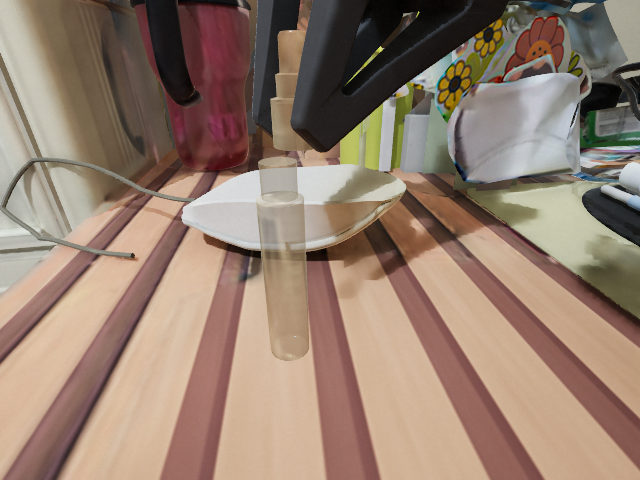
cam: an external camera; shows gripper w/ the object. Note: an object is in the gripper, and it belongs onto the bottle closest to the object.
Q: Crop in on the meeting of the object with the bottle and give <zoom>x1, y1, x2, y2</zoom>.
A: <zoom>170, 0, 400, 230</zoom>
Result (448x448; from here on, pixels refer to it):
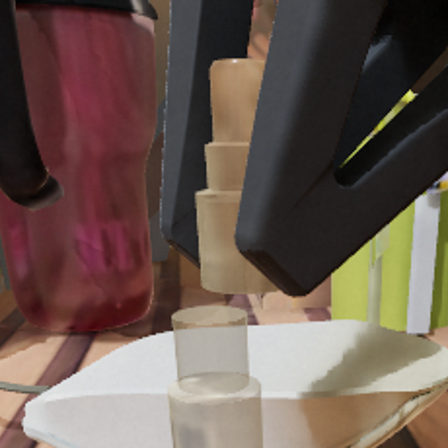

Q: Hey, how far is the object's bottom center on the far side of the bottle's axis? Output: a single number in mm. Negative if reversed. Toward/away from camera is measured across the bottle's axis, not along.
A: 8

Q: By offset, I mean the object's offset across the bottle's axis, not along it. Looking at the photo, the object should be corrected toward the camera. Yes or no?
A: Yes
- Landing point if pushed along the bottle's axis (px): (248, 300)

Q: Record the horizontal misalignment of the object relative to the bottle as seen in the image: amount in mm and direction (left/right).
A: 6 mm right

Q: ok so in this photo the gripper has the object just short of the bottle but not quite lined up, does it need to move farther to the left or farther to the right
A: farther to the left
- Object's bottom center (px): (248, 284)
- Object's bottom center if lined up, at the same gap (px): (208, 298)
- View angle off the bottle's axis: 76 degrees
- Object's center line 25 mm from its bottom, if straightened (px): (241, 95)

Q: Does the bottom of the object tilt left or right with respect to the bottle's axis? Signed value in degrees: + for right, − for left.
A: 0
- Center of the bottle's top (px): (209, 314)
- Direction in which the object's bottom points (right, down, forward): [0.01, 0.90, 0.44]
